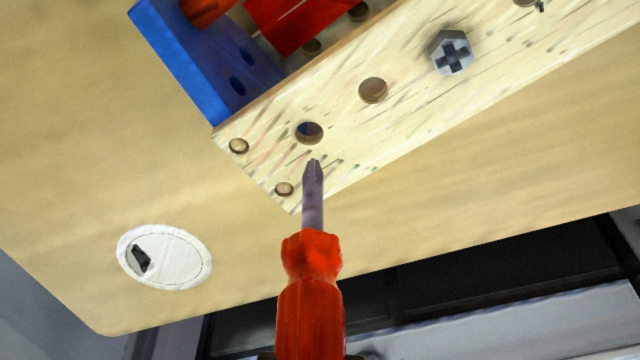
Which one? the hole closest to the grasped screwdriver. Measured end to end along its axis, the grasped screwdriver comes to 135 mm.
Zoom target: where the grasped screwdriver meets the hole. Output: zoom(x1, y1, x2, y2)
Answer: zoom(260, 100, 370, 210)
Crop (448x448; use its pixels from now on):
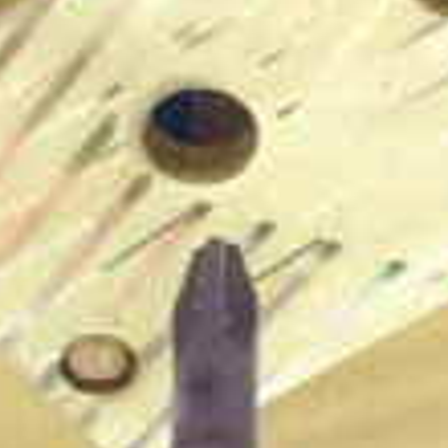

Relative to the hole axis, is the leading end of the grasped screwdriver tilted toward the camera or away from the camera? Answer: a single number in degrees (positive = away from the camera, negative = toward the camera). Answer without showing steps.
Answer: -3

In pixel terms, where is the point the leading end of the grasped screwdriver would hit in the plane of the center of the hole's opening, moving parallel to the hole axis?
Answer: (220, 138)

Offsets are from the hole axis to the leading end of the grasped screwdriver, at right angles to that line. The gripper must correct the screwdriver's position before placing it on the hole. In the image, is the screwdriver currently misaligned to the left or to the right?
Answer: To the right

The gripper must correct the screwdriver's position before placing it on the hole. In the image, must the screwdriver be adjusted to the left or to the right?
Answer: To the left

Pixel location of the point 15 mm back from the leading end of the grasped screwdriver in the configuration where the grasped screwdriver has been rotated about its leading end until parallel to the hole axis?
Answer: (215, 326)

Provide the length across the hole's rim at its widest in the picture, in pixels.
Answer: 115

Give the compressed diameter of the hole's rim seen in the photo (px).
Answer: 95

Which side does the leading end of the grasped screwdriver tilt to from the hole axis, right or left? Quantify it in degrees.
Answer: 0°

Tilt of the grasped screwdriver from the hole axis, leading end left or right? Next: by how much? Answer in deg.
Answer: 0°

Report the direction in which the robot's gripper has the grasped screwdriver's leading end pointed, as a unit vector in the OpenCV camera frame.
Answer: [0.00, -0.67, 0.74]

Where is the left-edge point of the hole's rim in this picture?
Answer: (143, 136)

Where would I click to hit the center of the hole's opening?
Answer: (201, 137)

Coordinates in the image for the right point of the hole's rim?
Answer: (258, 139)

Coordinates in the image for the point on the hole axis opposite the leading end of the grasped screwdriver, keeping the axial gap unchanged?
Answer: (197, 247)

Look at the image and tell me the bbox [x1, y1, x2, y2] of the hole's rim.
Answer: [144, 89, 258, 184]

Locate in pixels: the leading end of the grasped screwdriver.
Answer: (217, 248)

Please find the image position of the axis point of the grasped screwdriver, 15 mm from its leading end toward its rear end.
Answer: (216, 332)
